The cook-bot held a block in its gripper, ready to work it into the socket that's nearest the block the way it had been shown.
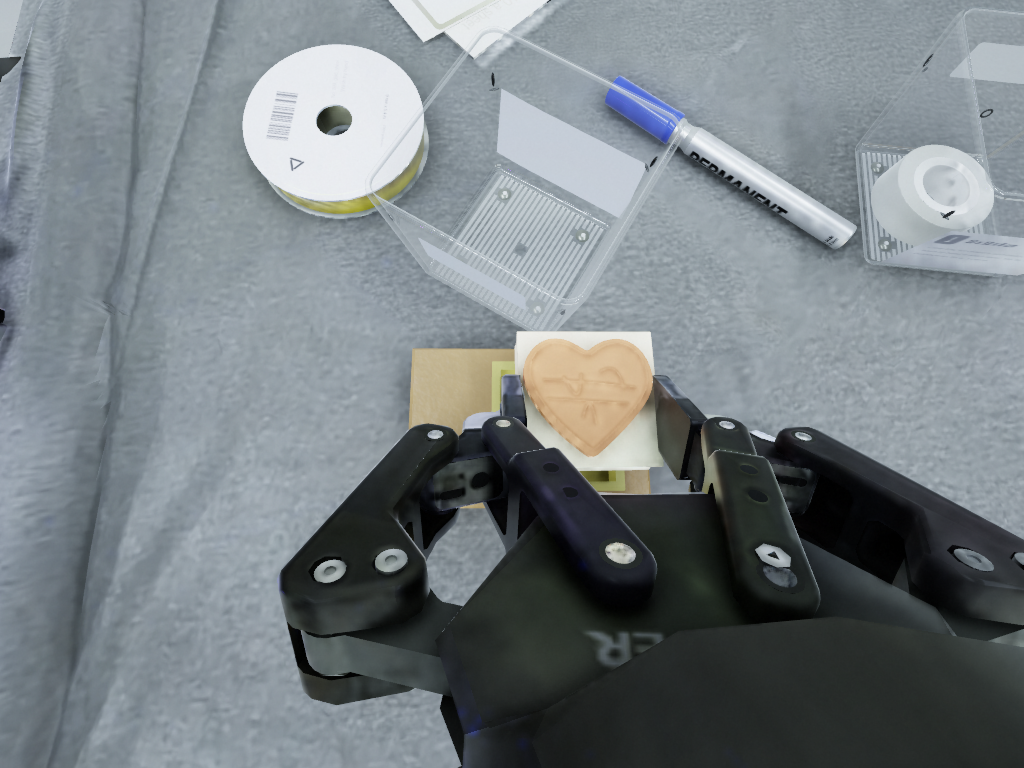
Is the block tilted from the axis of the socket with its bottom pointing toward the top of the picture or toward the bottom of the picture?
down
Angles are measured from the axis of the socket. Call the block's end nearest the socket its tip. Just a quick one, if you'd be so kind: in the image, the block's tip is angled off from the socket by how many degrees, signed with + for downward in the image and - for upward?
+2.1°
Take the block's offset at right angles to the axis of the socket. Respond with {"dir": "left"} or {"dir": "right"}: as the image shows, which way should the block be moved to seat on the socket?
{"dir": "left"}
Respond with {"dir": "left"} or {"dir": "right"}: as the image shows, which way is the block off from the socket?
{"dir": "right"}
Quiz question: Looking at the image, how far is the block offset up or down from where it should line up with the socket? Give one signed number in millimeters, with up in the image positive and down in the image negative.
+3.5 mm
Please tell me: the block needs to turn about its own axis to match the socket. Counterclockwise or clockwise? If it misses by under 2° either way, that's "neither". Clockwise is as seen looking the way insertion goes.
neither
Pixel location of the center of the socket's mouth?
x=556, y=424
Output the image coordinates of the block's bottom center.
x=579, y=406
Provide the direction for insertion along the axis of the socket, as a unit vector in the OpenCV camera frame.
[-0.03, 0.22, 0.98]
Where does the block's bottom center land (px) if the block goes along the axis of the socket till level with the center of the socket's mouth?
x=568, y=416
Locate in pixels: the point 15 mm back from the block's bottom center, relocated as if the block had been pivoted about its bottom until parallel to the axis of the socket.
x=586, y=399
